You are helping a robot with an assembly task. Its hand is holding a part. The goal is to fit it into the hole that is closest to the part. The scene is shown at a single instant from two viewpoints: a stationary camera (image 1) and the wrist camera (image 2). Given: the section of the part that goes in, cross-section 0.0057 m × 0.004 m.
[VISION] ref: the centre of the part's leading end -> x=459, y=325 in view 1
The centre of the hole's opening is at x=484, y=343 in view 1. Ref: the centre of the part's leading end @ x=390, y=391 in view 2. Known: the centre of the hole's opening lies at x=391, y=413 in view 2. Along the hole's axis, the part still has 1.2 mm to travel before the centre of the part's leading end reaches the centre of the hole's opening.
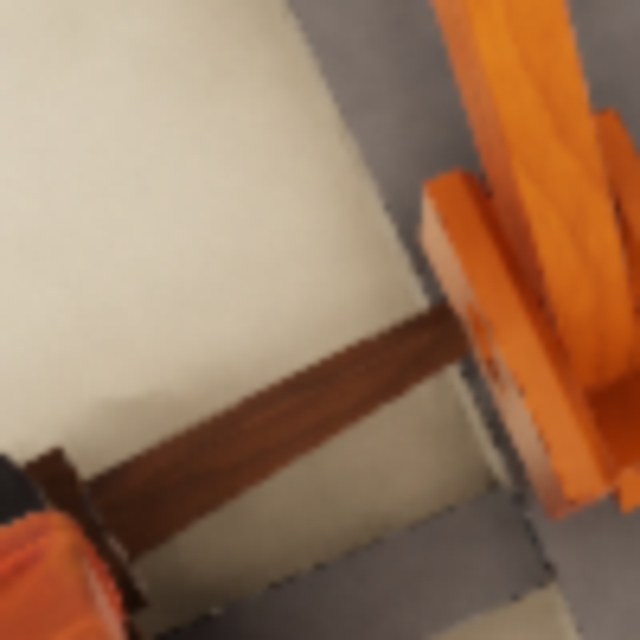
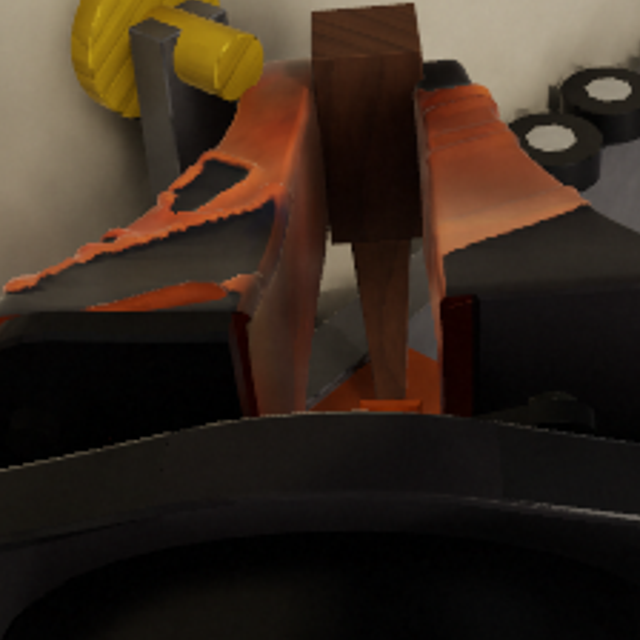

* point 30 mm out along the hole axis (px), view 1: x=203, y=471
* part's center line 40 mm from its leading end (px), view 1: x=105, y=524
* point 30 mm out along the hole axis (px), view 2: x=383, y=271
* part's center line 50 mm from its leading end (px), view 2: x=374, y=161
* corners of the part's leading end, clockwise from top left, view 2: x=375, y=383, x=404, y=381, x=406, y=399, x=376, y=401
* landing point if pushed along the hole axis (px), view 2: x=390, y=396
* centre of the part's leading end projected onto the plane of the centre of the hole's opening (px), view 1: x=470, y=320
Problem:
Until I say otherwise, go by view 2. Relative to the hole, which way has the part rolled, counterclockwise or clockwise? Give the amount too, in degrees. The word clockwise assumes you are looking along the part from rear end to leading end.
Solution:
Unclear from this view: probably between 17.0 degrees clockwise and 12.0 degrees counterclockwise. A closer look or another angle would help.
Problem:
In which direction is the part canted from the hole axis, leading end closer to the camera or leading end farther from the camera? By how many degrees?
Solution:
farther, 6.8 degrees
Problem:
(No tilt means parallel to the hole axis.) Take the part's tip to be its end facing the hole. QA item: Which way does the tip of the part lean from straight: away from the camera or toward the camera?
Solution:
The tip leans 6.8° away from the camera.
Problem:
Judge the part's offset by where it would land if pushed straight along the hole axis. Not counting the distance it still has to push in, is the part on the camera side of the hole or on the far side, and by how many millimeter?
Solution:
On the far side, 4 mm.
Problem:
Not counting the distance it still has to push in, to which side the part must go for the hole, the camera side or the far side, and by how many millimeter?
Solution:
To the camera side, 4 mm.
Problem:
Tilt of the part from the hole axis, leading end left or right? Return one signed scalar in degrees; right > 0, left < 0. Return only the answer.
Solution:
0.4
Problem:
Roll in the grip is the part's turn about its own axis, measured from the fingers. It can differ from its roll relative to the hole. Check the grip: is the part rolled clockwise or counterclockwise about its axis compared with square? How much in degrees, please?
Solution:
Can't tell exactly from this view: somewhere between 14.0 degrees clockwise and 15.0 degrees counterclockwise. I'd look again from closer, or from another side.
